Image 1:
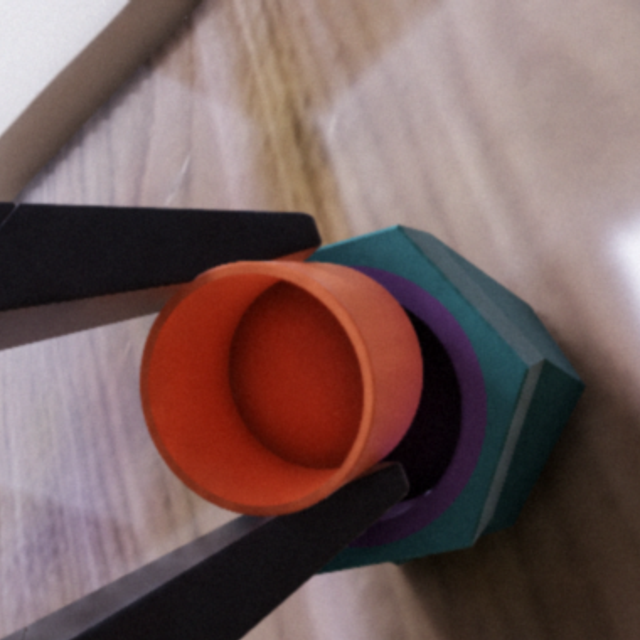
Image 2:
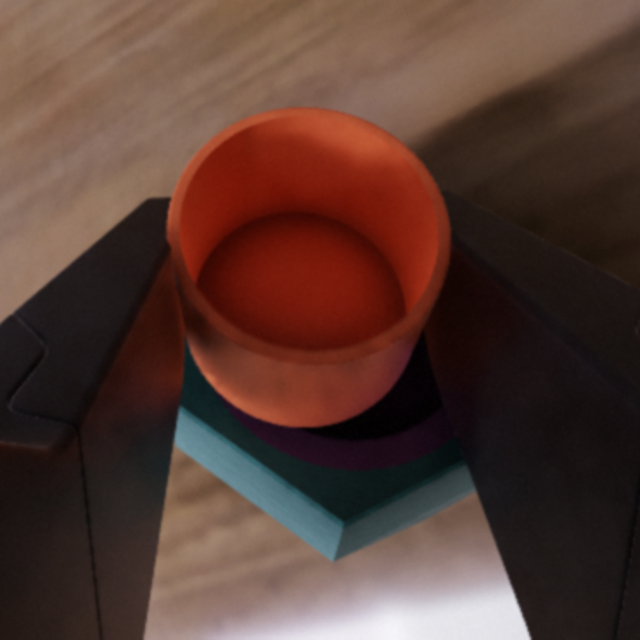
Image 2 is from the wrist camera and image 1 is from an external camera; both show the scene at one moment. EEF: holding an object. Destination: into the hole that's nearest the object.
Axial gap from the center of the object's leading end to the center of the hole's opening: 1.6 mm
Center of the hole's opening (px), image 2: [344, 309]
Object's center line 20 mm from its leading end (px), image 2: [305, 244]
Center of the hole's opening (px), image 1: [345, 410]
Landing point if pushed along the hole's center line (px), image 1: [325, 371]

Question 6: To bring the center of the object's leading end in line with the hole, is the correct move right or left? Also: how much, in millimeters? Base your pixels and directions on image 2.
Right, 5.7 mm

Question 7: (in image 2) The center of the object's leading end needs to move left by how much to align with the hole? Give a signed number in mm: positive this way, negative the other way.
-5.7
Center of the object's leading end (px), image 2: [297, 312]

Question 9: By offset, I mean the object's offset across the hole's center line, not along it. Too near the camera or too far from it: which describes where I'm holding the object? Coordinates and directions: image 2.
Too near the camera.

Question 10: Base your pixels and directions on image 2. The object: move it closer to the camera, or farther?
Farther
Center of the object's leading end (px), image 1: [322, 371]
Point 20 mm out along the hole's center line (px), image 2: [356, 236]

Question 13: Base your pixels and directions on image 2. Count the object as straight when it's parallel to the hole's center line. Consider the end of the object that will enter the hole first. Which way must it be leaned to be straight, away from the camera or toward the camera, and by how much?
Toward the camera, 2°

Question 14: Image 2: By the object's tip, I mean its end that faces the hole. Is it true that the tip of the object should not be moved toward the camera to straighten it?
No
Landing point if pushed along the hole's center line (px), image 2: [297, 317]
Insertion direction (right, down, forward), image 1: [0.29, -0.22, 0.93]
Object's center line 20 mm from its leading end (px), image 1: [268, 388]

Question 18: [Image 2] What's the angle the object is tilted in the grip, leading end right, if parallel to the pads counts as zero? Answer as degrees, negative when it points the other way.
1
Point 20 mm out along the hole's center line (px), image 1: [300, 428]

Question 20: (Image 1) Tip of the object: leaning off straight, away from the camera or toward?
Toward

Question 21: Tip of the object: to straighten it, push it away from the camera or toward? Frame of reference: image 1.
Away
